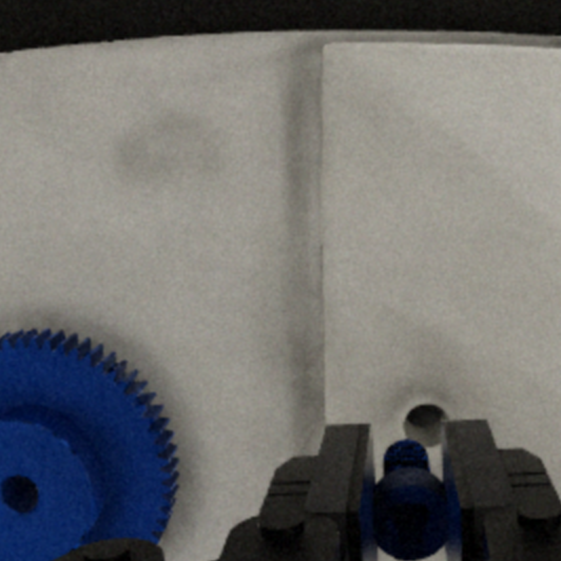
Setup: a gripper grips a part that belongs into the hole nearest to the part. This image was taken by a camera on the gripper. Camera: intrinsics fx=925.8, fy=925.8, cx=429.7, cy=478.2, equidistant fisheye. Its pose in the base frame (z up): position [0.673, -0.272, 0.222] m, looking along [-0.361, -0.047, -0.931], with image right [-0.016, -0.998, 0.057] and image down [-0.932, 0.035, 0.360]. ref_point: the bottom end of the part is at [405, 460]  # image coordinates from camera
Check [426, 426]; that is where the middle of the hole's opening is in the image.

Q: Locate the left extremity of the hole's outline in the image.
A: [404, 429]

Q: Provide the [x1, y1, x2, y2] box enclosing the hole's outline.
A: [404, 404, 449, 447]

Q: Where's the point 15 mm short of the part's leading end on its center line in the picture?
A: [408, 494]

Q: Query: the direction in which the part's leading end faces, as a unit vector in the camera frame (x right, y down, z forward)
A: [-0.05, -0.37, 0.93]

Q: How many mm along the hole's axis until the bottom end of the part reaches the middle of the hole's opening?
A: 27.5 mm

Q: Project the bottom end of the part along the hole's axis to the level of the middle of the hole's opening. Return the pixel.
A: [401, 413]

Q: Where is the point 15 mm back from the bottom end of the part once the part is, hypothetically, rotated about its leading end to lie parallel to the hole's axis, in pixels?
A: [408, 493]

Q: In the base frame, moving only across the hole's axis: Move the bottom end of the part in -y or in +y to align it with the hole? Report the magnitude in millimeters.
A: 5.0 mm -y

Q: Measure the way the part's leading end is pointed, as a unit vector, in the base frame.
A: [0.01, 0.00, -1.00]

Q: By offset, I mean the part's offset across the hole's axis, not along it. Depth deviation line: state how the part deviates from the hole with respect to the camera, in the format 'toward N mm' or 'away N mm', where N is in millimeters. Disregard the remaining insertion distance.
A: toward 3.4 mm

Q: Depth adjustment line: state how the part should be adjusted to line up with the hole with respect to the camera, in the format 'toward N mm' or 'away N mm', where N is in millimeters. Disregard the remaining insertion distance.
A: away 3.4 mm

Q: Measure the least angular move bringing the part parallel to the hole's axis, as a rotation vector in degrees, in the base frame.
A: [0, 1, 0]
